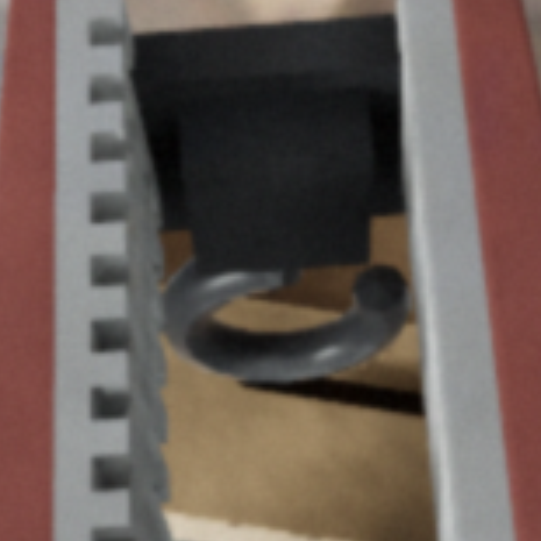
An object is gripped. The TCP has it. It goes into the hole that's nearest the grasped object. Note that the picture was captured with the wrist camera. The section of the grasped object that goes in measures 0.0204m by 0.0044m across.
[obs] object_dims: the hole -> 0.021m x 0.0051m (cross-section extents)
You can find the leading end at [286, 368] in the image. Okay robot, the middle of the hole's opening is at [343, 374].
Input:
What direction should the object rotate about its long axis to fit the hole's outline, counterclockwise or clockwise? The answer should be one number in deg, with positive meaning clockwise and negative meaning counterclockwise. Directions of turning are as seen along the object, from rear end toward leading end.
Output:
13
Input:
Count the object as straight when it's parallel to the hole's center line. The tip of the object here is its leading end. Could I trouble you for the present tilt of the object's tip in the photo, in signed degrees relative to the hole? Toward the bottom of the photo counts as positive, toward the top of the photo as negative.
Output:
+18°
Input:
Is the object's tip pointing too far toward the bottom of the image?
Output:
Yes
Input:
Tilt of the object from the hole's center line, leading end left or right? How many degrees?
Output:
2° right
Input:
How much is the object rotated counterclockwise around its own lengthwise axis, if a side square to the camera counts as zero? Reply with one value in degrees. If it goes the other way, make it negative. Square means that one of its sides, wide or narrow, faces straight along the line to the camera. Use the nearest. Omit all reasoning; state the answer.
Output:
1
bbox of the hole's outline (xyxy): [225, 332, 463, 418]
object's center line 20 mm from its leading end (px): [280, 248]
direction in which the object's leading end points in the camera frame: [0.07, 0.49, 0.87]
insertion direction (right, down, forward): [0.04, 0.20, 0.98]
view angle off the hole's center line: 9°
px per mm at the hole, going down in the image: 11.3
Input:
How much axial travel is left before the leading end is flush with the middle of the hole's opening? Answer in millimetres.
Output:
Can't tell exactly when looking along the axis: about 0 to 8 mm. A side view would help.
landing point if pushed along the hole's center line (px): [286, 377]
